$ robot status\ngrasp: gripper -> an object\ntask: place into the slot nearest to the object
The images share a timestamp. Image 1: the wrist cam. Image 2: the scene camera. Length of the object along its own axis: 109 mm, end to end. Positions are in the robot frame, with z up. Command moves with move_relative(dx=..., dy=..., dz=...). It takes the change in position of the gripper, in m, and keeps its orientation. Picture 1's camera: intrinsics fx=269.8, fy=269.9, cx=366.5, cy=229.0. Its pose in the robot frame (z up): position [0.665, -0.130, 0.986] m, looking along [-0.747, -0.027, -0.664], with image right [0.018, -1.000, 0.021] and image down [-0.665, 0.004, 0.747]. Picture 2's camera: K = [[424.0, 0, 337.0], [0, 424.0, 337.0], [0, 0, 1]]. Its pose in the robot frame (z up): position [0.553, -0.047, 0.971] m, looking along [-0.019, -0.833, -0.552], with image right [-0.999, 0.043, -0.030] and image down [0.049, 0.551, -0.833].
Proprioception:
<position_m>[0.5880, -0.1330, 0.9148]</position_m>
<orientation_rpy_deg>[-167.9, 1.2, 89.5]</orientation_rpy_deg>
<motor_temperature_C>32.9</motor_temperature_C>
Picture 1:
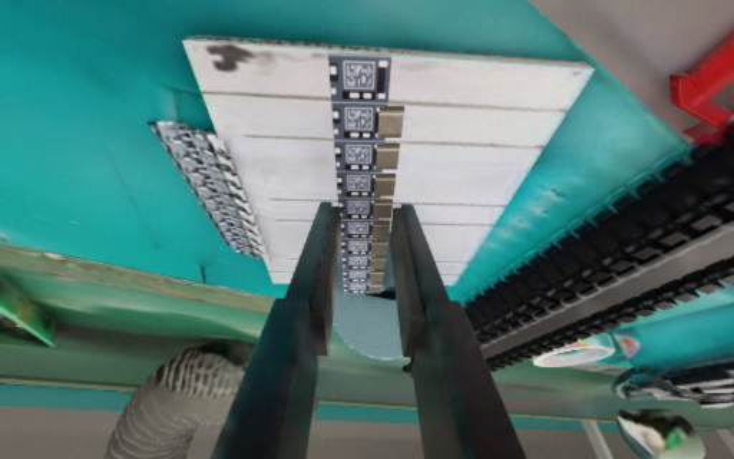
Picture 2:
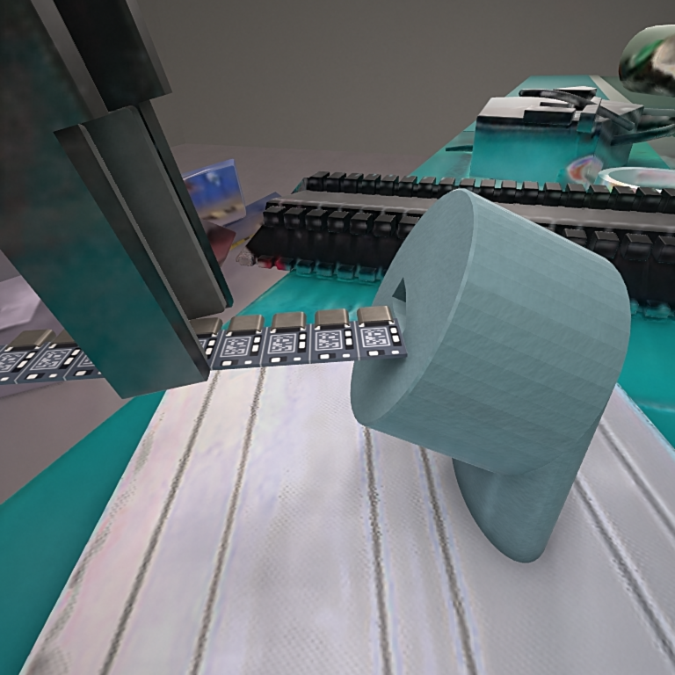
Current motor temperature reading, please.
32.9 C
